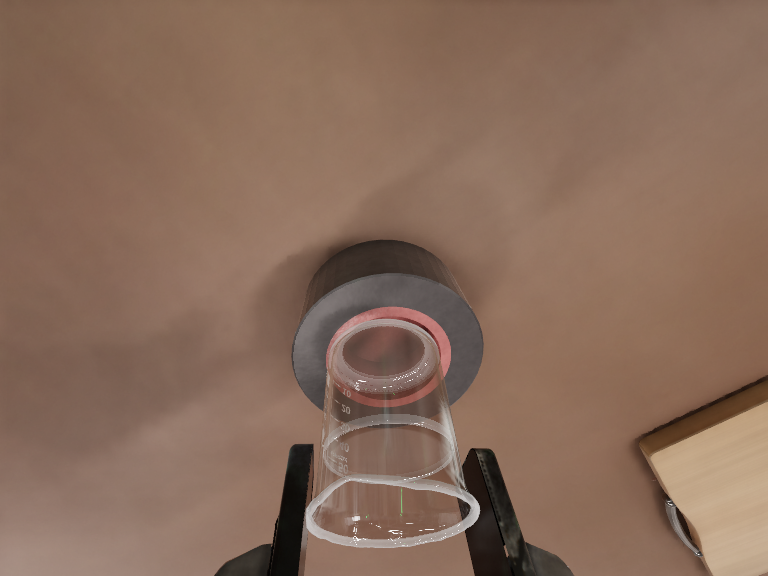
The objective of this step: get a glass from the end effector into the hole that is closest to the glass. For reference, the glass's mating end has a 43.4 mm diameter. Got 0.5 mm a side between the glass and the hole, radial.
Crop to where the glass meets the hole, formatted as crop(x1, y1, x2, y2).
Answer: crop(250, 140, 640, 530)
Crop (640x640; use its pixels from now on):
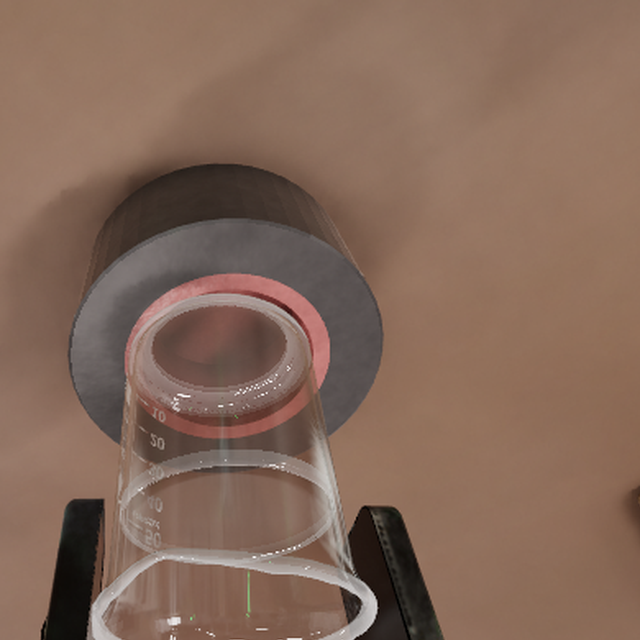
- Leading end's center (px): [219, 346]
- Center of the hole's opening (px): [228, 362]
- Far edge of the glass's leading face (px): [226, 394]
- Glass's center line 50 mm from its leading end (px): [229, 562]
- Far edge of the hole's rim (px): [236, 426]
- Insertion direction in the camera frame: [-0.07, -0.46, 0.89]
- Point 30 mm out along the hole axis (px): [240, 451]
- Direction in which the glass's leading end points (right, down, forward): [-0.04, -0.65, 0.76]
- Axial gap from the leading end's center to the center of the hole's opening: 0.0044 m
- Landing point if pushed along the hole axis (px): [218, 335]
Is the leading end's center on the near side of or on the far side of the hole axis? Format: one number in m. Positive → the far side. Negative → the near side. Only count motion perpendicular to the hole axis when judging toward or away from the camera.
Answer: -0.0088
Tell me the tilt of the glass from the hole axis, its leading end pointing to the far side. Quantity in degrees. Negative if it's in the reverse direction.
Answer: -13
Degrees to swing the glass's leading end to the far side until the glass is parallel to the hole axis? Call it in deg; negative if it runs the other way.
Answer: 13
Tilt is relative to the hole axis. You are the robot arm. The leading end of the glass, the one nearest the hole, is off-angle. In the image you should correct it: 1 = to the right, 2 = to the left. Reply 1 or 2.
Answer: 2
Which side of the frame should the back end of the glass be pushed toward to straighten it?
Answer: Right
